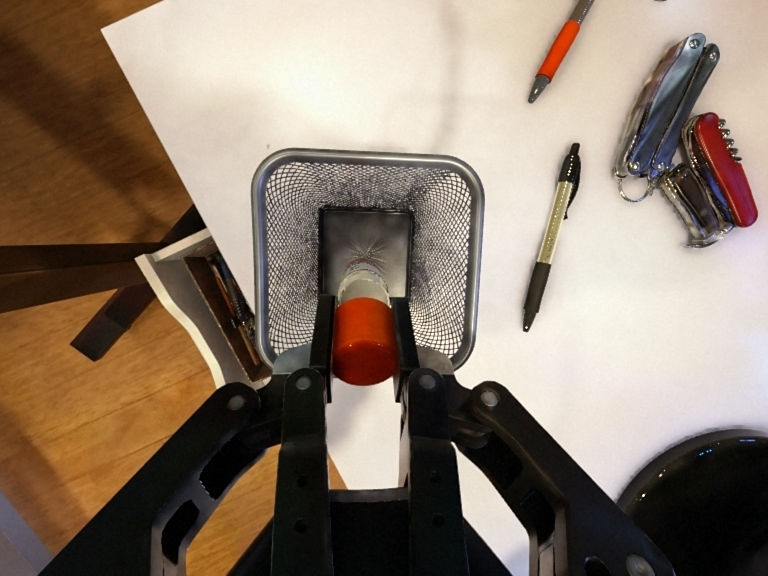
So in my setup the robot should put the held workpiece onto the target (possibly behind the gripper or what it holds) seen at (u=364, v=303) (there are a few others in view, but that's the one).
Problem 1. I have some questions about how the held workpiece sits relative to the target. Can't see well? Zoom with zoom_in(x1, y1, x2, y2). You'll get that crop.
zoom_in(270, 230, 430, 390)
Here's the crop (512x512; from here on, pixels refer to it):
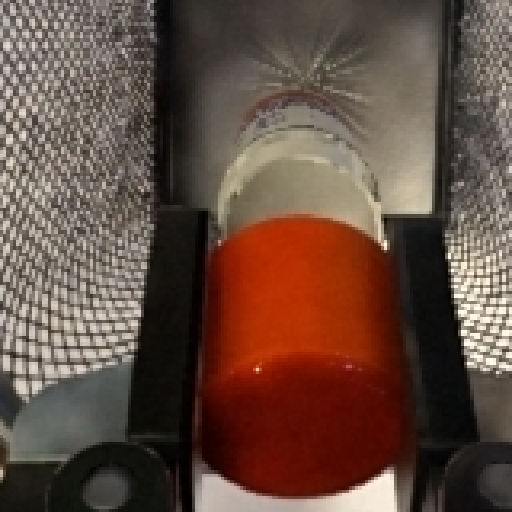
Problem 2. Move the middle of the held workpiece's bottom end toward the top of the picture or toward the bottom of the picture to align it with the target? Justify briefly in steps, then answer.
Leading end at (299, 291), target at (301, 235)
Gap along the axis ≈ 11.6 mm
Pushed straight on, it lands at (298, 270)
Its miss has a component of 35.3 px toward the bottom of the picture
Scale that way ≈ 6.75 px/mm
Offset = 35.3 / 6.75 = 5.2 mm
So: Up
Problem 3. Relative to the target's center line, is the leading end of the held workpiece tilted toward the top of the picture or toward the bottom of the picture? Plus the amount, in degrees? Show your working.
Leading end at (299, 291)
20 mm back along its center line: (302, 406)
If it were straight, that would be at (301, 334)
The difference has a component of 78.6 px toward the bottom of the picture
At about 8.09 px/mm, that's 78.6 / 8.09 = 9.7 mm
Its rear end leans asin(9.7 / 20) = 29° that way, so its leading end points toward the top of the picture
So: Up, 29°
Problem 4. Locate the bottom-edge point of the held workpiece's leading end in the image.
(299, 360)
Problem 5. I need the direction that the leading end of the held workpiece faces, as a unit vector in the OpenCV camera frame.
[-0.06, -0.62, 0.78]
